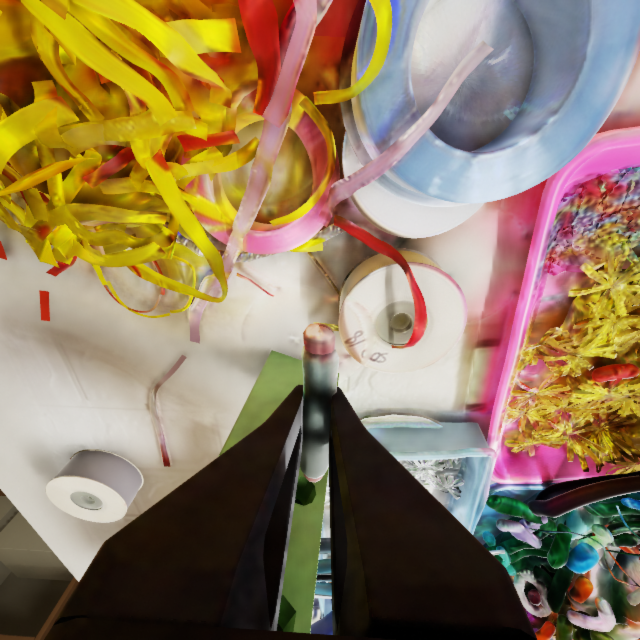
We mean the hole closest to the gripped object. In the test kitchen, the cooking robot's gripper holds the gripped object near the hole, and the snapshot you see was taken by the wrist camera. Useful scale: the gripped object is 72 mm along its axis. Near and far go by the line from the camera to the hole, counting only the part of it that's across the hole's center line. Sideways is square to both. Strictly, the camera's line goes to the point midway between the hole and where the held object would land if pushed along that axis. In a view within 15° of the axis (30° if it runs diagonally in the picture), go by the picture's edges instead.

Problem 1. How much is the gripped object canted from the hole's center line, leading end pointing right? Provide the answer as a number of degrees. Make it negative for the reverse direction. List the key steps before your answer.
Leading end at (313, 476)
50 mm back along its center line: (317, 381)
If it were straight, that would be at (357, 391)
The difference has a component of 39.0 px left
At about 2.96 px/mm, that's 39.0 / 2.96 = 13.2 mm
Its back end leans asin(13.2 / 50) = 15° that way, so its leading end points right
Final answer: +15
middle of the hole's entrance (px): (302, 490)
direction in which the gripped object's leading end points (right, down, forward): [-0.04, 0.89, 0.45]
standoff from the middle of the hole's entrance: 10.8 mm
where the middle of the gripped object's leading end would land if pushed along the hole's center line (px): (306, 490)
